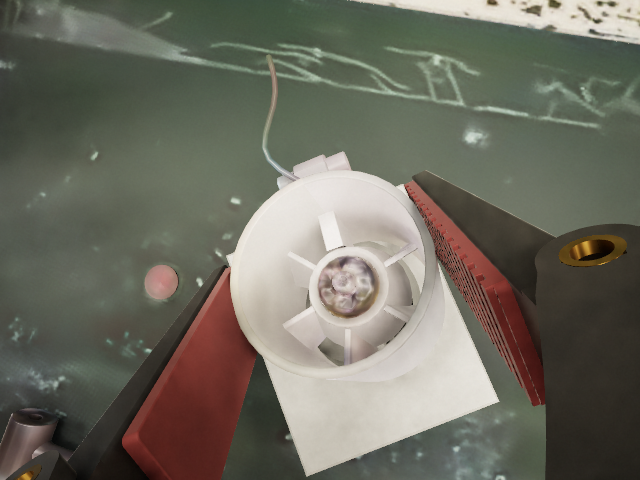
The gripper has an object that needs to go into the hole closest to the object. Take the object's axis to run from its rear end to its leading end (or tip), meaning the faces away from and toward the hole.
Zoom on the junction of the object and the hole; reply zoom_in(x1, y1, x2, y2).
zoom_in(230, 140, 520, 430)
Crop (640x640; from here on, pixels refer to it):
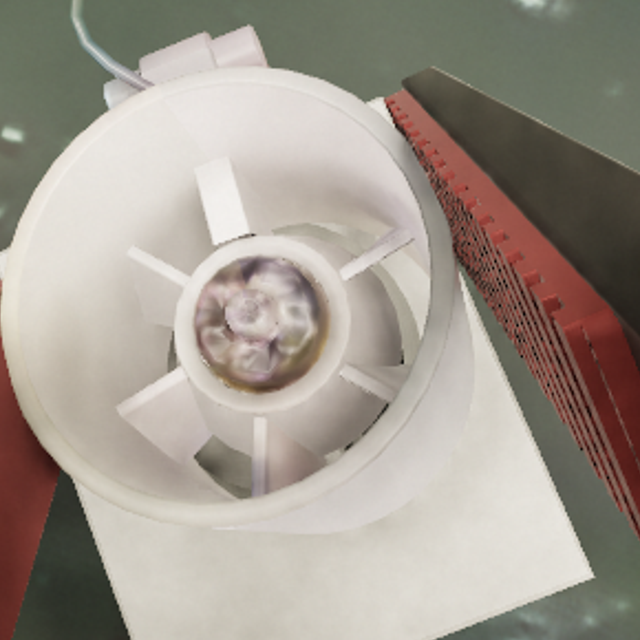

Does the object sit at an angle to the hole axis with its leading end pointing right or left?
Right

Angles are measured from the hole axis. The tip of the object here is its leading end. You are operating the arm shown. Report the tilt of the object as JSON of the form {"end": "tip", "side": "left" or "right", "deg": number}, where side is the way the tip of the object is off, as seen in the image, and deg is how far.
{"end": "tip", "side": "right", "deg": 14.0}

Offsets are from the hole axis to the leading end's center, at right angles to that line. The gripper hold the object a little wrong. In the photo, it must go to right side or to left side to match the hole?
Left side

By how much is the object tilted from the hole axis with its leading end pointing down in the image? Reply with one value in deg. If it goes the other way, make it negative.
12.2

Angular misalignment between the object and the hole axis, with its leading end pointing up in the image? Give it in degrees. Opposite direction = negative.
-12.2
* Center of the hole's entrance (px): [274, 364]
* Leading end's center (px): [306, 363]
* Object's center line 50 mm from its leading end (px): [221, 288]
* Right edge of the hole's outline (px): [423, 365]
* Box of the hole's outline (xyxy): [129, 219, 423, 515]
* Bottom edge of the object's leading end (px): [301, 534]
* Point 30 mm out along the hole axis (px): [274, 370]
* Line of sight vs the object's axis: 16.1°
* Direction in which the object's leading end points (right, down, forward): [0.32, 0.32, 0.89]
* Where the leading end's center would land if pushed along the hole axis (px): [302, 360]
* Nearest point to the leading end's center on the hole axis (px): [274, 368]
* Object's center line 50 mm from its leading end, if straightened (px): [322, 375]
